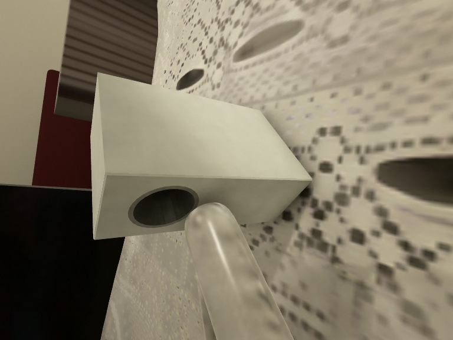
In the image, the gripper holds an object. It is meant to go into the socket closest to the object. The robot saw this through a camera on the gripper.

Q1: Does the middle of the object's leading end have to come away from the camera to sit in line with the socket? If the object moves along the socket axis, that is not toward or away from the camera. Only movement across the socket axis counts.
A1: no
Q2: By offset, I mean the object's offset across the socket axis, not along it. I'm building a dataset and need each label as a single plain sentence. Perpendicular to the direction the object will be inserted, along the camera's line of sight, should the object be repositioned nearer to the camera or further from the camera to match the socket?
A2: It should be repositioned nearer to the camera.
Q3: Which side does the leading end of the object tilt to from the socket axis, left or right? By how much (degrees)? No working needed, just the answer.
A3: left, 1°
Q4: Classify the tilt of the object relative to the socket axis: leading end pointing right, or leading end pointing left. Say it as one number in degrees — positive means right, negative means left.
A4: -1
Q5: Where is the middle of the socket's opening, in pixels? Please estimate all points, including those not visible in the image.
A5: (165, 208)
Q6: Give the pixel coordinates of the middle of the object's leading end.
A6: (204, 212)
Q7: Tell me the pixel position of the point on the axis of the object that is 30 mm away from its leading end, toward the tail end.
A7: (244, 314)
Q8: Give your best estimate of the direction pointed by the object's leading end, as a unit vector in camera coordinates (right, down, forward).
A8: [-0.38, -0.73, 0.57]
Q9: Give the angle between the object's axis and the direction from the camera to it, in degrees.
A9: 62°
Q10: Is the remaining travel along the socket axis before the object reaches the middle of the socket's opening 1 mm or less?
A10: no
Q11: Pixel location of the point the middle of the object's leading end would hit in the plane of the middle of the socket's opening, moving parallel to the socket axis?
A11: (201, 203)
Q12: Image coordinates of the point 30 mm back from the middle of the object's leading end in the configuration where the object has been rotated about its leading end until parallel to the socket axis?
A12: (242, 315)
